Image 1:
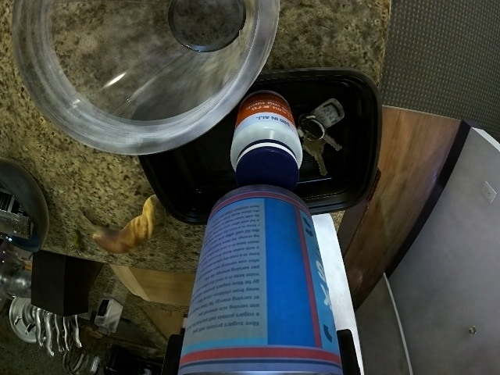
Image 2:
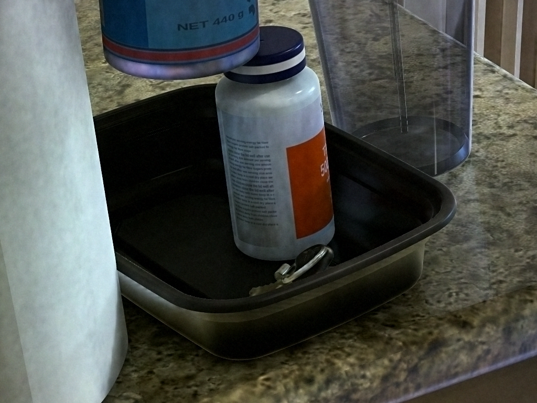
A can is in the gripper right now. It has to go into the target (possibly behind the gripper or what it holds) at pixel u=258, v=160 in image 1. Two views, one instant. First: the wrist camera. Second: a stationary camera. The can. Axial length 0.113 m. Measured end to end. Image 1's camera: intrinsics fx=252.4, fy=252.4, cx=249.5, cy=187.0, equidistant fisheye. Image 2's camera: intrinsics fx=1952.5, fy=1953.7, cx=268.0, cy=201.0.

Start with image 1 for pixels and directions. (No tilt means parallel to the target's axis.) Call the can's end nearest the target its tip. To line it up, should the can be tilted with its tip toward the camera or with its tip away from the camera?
Tilt it 4° with its tip toward the camera.

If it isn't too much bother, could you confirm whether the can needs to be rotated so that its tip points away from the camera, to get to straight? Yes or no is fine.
No

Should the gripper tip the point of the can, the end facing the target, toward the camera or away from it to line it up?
Toward the camera

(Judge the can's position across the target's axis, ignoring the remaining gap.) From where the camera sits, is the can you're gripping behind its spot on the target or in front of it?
Behind
